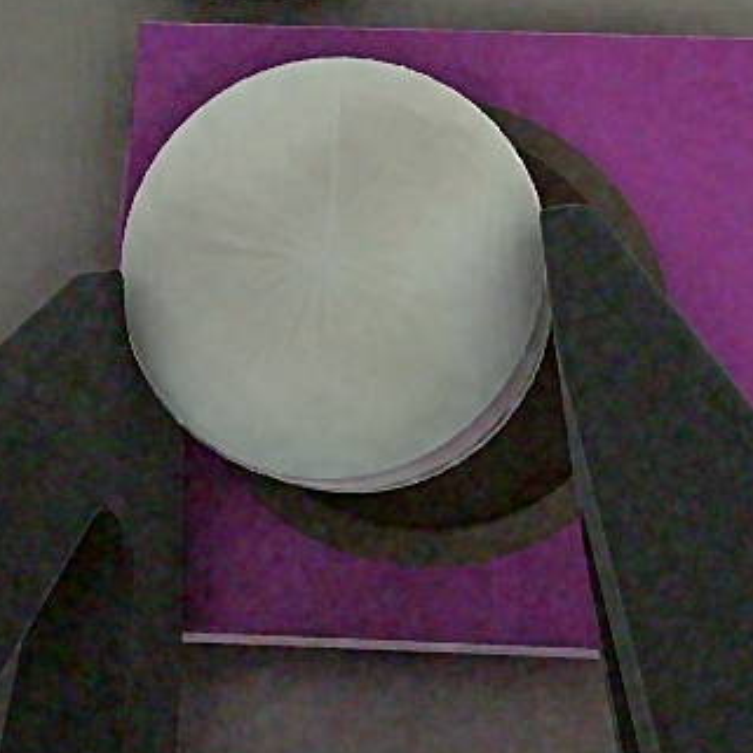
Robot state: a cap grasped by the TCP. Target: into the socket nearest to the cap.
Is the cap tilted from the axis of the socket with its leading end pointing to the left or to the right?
Right
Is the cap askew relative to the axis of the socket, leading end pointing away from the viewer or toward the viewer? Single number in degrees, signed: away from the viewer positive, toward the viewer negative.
9
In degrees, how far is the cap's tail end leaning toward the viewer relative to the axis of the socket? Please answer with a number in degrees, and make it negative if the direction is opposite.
9
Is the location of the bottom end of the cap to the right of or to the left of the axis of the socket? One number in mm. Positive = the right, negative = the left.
-5.1
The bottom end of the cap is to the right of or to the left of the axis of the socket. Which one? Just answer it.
Left
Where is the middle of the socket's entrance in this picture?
(423, 316)
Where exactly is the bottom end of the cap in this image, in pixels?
(353, 294)
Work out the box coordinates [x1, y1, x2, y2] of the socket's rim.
[211, 124, 635, 530]
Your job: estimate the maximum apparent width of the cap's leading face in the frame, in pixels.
391 px
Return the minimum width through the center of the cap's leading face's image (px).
379 px
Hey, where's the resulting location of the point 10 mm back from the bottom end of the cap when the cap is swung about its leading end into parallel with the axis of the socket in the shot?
(355, 244)
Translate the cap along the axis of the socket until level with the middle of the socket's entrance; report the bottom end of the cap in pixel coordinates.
(353, 306)
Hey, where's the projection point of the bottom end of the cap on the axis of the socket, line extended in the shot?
(425, 304)
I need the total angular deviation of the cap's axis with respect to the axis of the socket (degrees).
12°
